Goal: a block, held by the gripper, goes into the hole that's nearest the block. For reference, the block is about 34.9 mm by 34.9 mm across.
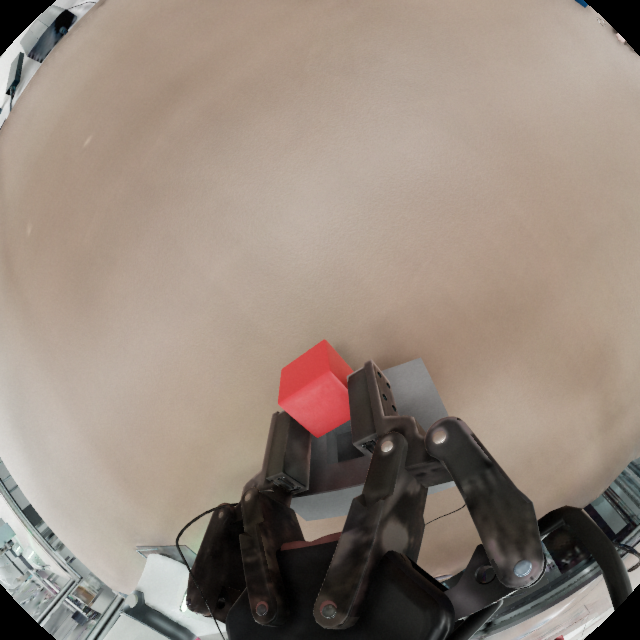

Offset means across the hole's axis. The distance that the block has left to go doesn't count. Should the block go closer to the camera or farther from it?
Closer

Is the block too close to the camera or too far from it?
Too far

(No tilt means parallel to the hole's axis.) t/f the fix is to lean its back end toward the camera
true

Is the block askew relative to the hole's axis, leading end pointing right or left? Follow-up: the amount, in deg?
15° right

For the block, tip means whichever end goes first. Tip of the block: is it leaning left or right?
Right.

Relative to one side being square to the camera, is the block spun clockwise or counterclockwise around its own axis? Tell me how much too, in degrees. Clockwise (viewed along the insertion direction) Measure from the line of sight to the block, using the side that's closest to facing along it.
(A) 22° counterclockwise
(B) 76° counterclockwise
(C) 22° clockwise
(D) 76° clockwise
C

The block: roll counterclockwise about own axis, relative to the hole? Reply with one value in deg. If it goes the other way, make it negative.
5

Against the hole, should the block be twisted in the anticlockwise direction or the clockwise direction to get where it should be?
clockwise

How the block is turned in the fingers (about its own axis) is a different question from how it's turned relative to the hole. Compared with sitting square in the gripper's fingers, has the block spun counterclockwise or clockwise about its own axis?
counterclockwise

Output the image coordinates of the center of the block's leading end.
[338, 406]

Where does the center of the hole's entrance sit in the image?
[356, 431]

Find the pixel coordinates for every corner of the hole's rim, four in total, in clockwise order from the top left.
[325, 416], [381, 400], [393, 448], [327, 464]

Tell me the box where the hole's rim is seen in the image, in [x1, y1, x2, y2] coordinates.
[325, 400, 393, 464]

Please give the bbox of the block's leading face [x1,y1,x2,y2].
[314, 374, 367, 439]

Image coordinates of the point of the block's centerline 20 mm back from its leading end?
[318, 385]

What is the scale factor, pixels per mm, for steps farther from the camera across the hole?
1.3

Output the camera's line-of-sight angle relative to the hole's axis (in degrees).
40

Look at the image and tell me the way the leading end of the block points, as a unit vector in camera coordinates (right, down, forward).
[0.61, 0.72, 0.34]

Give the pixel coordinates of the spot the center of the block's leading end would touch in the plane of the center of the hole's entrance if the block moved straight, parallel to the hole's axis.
[343, 415]

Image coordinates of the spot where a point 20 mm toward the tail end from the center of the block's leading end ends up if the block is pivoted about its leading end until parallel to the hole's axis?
[327, 383]

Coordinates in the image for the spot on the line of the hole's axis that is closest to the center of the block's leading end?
[351, 421]
